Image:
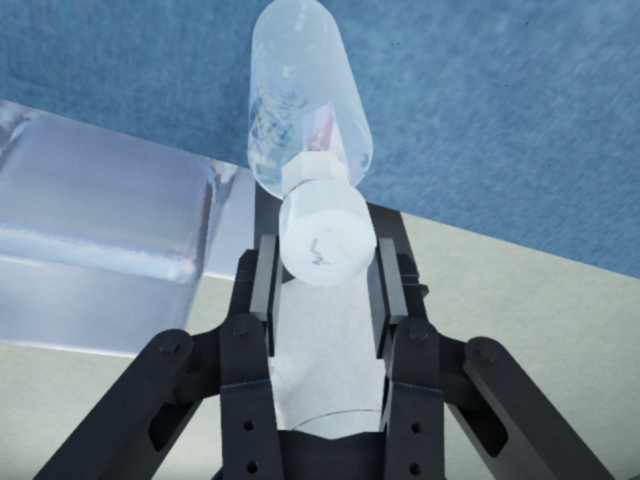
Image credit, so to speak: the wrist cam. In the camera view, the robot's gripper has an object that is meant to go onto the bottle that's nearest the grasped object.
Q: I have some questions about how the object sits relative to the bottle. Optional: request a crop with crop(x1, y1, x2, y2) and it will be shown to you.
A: crop(240, 160, 370, 290)
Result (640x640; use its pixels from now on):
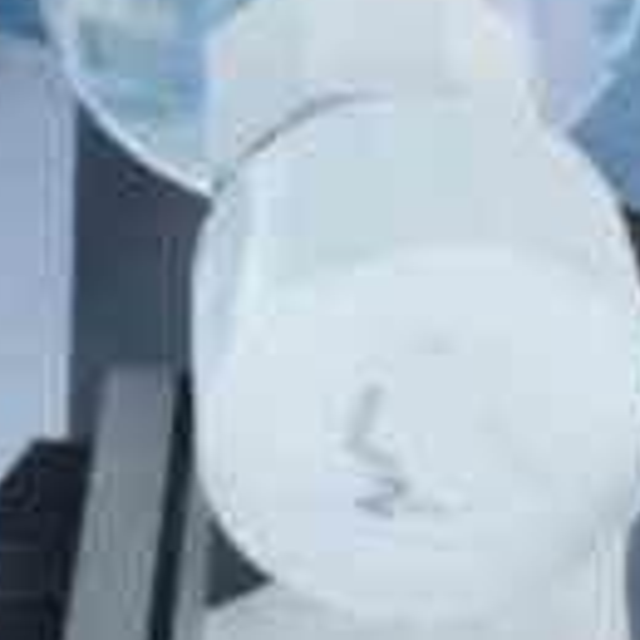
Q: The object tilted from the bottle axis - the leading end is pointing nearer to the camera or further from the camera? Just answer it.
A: further
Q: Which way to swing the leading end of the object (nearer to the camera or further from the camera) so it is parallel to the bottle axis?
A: nearer
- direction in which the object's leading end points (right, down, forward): [-0.08, -0.62, 0.78]
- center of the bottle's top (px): (383, 227)
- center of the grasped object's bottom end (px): (410, 273)
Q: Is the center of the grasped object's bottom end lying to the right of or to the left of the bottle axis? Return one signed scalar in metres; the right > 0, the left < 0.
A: 0.0016
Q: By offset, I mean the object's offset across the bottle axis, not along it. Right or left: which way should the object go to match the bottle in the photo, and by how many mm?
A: Left, 1.6 mm
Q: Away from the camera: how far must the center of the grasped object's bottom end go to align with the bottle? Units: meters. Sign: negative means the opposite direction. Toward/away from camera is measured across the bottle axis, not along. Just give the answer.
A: -0.0005
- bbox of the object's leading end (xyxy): [193, 85, 625, 439]
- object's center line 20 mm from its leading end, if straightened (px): (435, 466)
